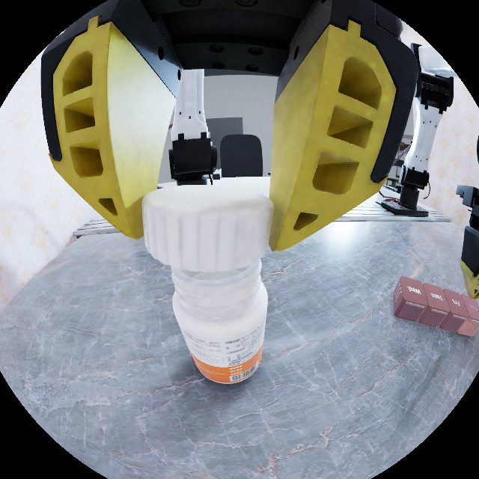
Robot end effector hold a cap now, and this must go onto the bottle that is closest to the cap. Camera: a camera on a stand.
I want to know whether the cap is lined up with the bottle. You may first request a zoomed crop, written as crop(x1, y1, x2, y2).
crop(80, 220, 290, 430)
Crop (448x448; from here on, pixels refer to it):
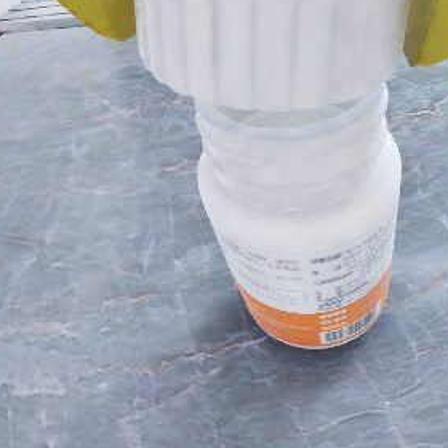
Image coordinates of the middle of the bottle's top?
(287, 75)
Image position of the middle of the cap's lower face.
(270, 36)
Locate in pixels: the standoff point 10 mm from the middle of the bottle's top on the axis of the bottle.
(282, 26)
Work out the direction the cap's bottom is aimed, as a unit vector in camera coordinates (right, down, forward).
[-0.10, 0.90, 0.41]
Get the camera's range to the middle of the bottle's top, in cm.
7.4 cm
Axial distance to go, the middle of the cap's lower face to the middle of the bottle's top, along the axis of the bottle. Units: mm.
10.8 mm
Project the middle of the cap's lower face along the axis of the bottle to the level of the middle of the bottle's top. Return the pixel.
(277, 92)
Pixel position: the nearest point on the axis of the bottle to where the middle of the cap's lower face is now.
(282, 22)
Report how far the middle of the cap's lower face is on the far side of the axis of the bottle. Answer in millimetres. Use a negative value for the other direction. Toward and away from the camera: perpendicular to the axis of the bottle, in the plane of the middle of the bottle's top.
-5.4
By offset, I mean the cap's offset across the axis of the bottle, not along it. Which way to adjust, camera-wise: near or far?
Far.
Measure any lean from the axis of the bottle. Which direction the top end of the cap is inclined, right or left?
It is inclined to the right.
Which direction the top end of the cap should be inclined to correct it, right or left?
It should be inclined to the left.
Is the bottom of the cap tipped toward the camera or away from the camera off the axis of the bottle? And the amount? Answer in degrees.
0.2° toward
